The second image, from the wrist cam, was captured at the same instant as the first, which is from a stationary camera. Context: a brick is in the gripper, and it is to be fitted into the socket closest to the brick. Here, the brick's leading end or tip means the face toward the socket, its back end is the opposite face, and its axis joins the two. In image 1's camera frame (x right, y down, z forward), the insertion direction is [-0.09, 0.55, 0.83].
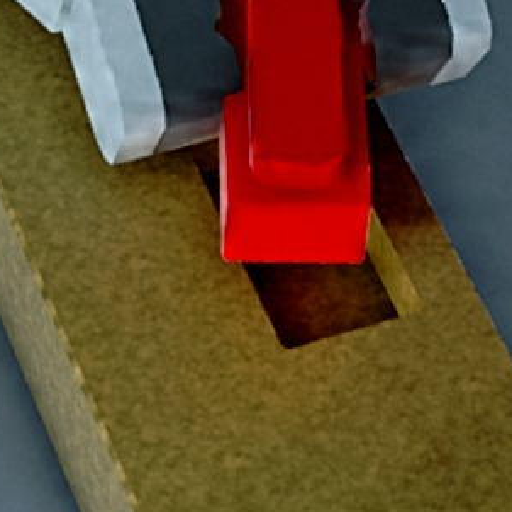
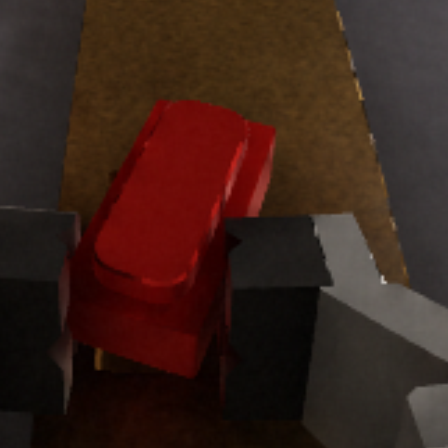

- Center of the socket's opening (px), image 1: (301, 220)
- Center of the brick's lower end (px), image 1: (289, 153)
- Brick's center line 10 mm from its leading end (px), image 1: (294, 96)
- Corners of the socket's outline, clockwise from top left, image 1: (181, 134), (317, 99), (425, 309), (284, 350)
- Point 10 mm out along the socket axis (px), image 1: (307, 167)
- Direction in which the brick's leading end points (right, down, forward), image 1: [-0.08, 0.56, 0.82]
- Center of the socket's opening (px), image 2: (168, 263)
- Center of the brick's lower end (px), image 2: (174, 252)
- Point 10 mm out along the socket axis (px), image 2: (169, 219)
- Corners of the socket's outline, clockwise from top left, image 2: (108, 170), (228, 171), (242, 371), (94, 370)
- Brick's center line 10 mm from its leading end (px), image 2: (175, 204)
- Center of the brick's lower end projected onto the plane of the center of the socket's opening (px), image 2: (173, 287)
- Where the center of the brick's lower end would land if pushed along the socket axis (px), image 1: (284, 197)
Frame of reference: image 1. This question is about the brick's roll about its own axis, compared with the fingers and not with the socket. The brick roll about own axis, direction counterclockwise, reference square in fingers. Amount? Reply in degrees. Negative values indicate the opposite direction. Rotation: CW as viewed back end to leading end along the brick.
-19
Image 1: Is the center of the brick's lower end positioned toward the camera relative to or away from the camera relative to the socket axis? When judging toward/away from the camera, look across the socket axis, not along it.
Away
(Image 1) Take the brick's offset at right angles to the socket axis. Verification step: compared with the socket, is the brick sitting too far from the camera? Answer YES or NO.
YES
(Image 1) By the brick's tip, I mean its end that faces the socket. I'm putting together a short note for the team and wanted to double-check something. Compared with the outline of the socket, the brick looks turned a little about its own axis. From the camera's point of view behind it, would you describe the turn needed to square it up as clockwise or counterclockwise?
Counterclockwise
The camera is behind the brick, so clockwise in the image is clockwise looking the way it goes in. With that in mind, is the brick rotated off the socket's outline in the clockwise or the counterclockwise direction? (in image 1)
It's rotated off in the clockwise direction.
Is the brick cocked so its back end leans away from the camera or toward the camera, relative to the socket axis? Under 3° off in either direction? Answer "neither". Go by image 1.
neither
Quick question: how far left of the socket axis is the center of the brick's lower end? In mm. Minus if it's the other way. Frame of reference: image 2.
-0.7
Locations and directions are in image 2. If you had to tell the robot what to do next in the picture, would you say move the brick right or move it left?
I'd say move it left.
